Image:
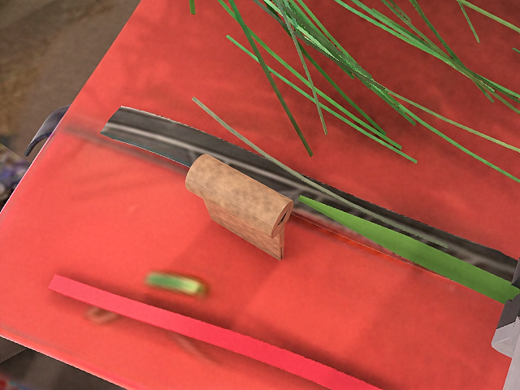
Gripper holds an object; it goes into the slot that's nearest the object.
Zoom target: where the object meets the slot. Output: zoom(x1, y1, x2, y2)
zoom(260, 140, 380, 260)
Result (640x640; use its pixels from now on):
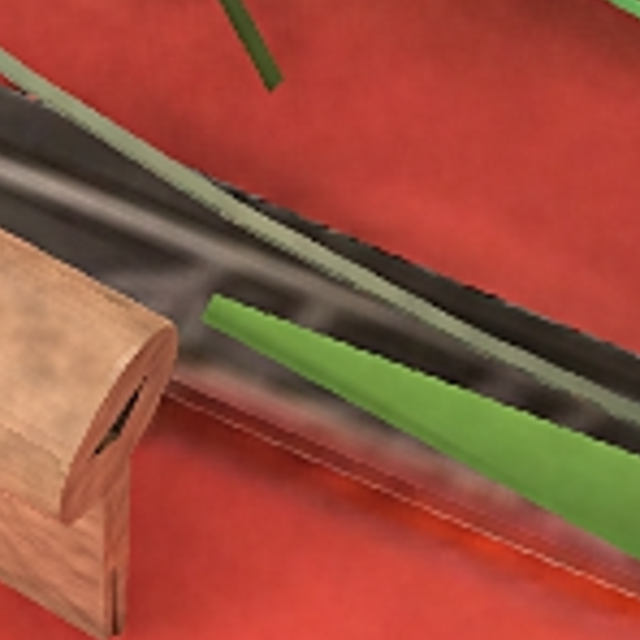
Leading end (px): (207, 308)
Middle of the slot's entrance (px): (119, 425)
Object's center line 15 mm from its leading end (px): (417, 404)
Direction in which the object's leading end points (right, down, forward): [-0.87, -0.41, 0.27]
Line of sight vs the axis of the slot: 77°
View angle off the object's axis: 79°
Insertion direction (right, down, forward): [-0.84, -0.46, 0.29]
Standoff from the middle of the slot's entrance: 1.0 mm
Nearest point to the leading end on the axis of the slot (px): (132, 433)
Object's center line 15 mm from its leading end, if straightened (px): (409, 417)
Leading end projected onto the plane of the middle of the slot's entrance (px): (194, 301)
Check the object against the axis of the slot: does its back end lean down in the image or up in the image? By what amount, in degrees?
4° up
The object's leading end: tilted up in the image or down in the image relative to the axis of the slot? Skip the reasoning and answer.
Down
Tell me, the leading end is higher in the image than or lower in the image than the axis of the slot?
Higher
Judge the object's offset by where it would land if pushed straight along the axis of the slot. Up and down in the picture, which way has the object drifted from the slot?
Up
